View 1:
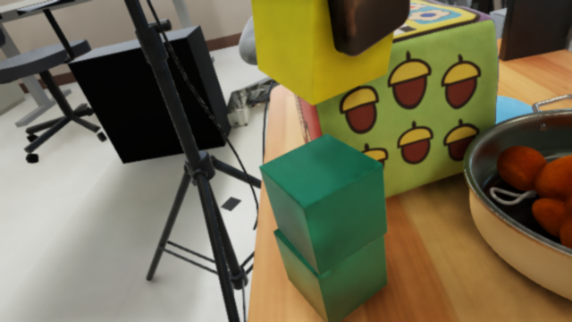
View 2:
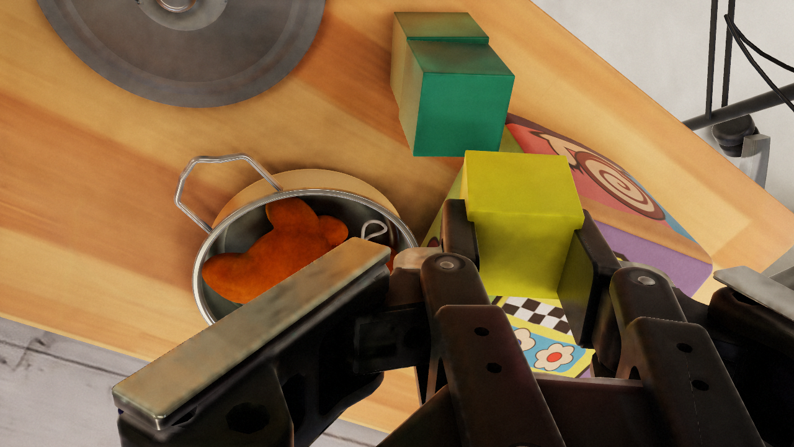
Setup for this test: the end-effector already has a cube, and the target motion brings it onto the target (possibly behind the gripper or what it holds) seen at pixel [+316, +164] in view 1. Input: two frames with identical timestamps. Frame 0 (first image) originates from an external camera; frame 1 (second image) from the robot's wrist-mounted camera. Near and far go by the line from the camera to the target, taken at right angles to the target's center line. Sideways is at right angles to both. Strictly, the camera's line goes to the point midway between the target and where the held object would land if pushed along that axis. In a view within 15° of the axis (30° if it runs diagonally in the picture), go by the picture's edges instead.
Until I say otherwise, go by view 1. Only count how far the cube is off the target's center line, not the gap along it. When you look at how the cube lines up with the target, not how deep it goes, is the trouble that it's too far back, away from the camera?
Yes
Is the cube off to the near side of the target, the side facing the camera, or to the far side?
far
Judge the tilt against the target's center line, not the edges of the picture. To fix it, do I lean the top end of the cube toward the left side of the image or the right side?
Left side
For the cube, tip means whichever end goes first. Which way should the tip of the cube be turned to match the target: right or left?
Right
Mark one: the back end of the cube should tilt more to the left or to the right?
left
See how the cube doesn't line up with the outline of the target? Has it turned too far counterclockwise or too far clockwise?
counterclockwise
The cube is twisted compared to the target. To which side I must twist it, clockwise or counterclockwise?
Clockwise
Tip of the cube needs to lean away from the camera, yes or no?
No
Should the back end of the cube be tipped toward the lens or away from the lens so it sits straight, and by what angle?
Away from the lens, 8°
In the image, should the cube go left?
Yes
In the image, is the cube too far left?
No
